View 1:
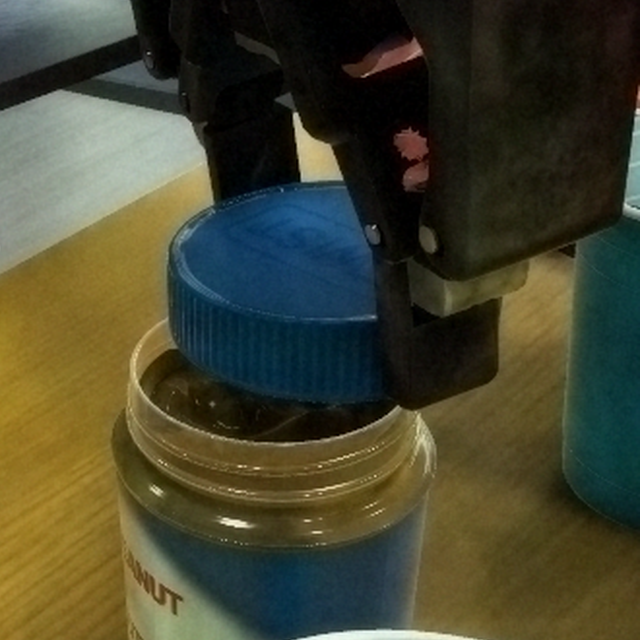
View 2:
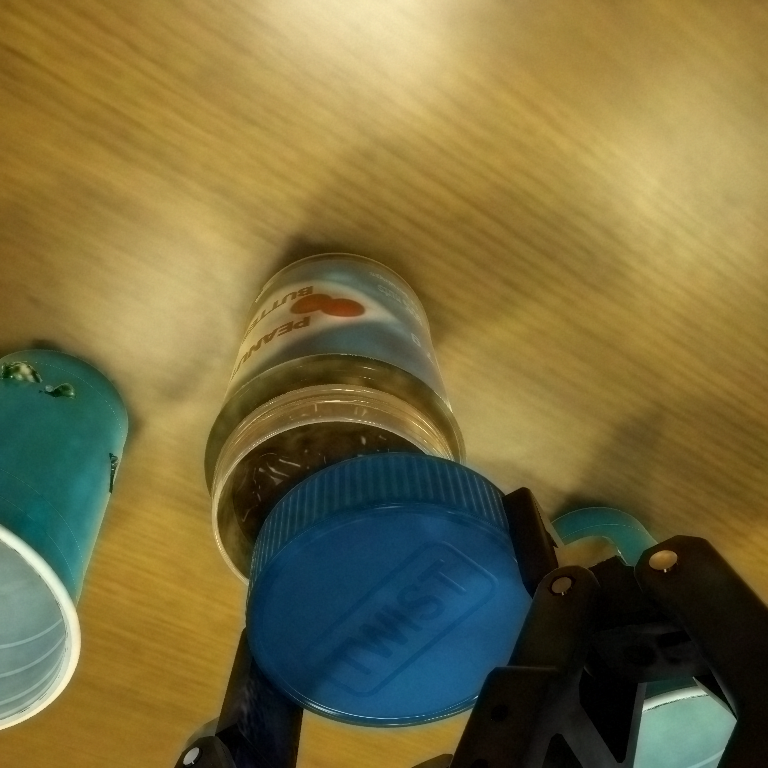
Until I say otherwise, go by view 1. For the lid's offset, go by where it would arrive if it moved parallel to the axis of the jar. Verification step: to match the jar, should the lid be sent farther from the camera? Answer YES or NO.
NO

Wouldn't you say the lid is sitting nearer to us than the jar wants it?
No

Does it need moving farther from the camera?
No.

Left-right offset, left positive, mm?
-12.2 mm
